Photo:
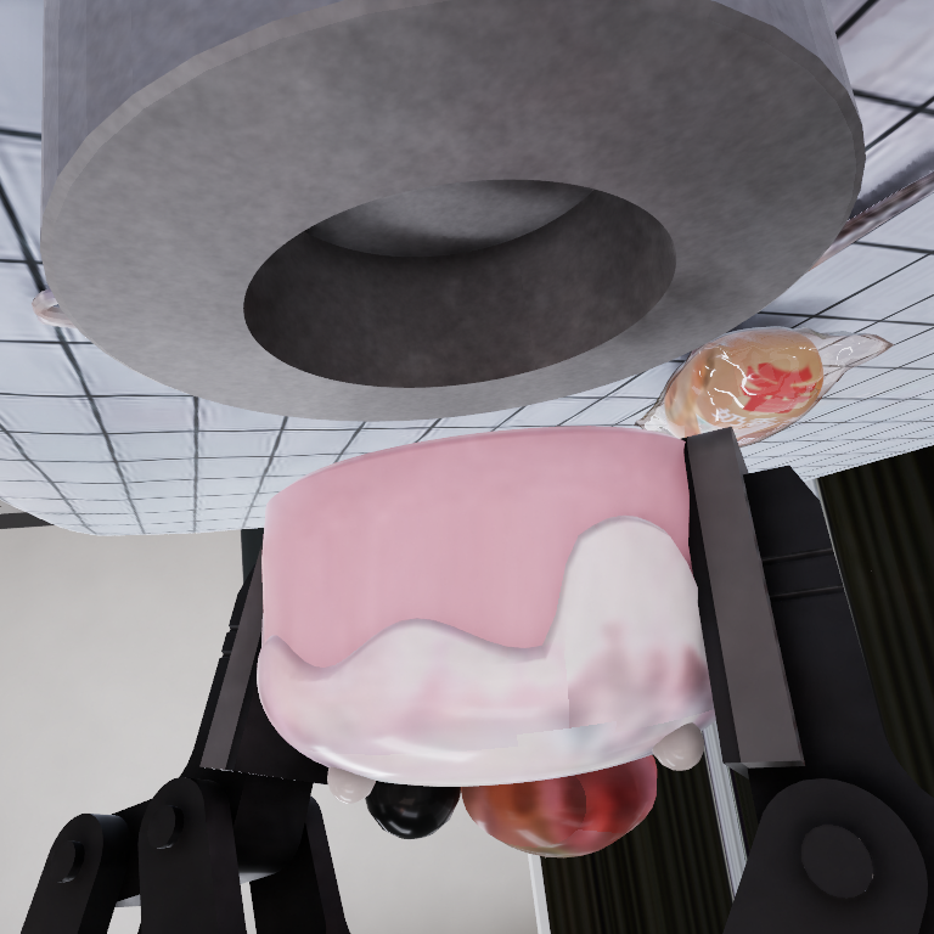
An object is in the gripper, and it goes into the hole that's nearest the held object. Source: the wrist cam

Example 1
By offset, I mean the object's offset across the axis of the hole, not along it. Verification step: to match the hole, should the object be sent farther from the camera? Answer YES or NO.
YES
